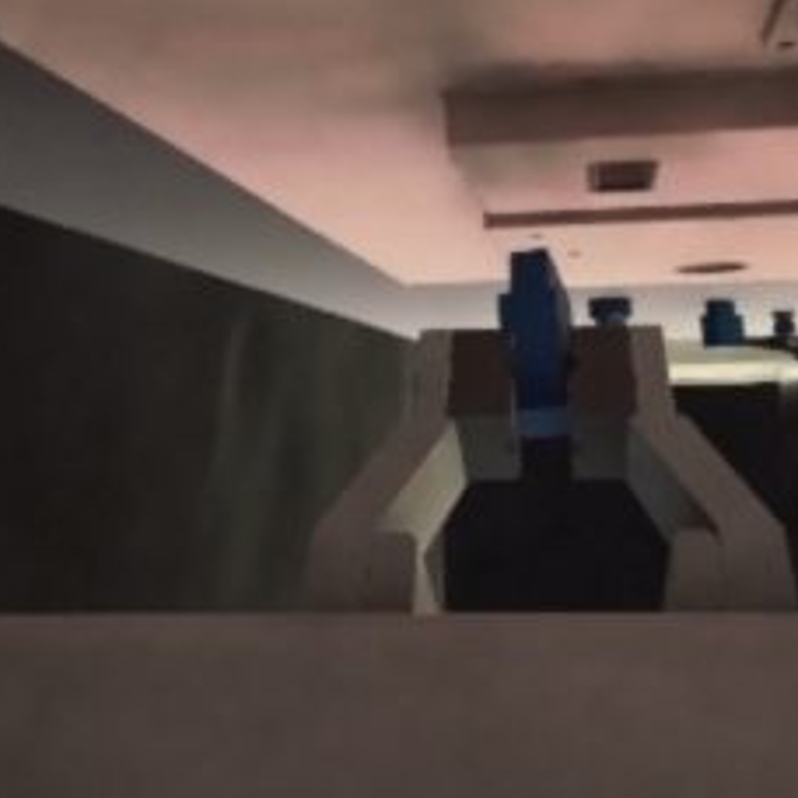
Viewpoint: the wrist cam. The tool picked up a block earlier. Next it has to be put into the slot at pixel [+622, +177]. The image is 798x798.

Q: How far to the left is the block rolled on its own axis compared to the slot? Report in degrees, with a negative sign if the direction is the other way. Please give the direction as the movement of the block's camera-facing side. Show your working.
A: Across its leading end, its midline runs from [523, 282] to [560, 276]
Matched to the slot, that would run from [522, 280] to [560, 278]
So it's rolled about 10° to the left
=> 10

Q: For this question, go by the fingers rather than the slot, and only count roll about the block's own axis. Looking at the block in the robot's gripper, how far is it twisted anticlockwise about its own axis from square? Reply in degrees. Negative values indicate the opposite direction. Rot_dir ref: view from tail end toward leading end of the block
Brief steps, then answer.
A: Across its leading end, its midline runs from [523, 282] to [560, 276]
Square in the fingers, that would run from [522, 279] to [560, 278]
So it's rolled about 12° anticlockwise
=> 12

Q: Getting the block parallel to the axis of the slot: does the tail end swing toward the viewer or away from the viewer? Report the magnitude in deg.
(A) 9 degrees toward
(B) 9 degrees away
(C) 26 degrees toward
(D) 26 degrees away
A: D

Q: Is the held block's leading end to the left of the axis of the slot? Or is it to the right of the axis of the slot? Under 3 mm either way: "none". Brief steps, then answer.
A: Leading end at [541, 279], slot at [622, 177]
Gap along the axis ≈ 14.8 mm
Pushed straight in, it lands at [538, 193]
Its miss has a component of 85.2 px to the left
Scale that way ≈ 5.99 px/mm
Offset = 85.2 / 5.99 = 14.2 mm
=> Left

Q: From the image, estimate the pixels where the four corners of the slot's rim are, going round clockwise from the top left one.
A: [596, 164], [652, 161], [646, 189], [596, 192]

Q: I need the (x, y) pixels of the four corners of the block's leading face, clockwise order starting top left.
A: [509, 252], [547, 246], [571, 303], [536, 308]

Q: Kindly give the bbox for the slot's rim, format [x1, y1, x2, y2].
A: [596, 161, 652, 192]

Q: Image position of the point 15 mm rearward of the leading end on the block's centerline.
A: [543, 358]

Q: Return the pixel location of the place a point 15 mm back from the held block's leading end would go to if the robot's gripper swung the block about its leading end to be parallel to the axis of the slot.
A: [545, 370]
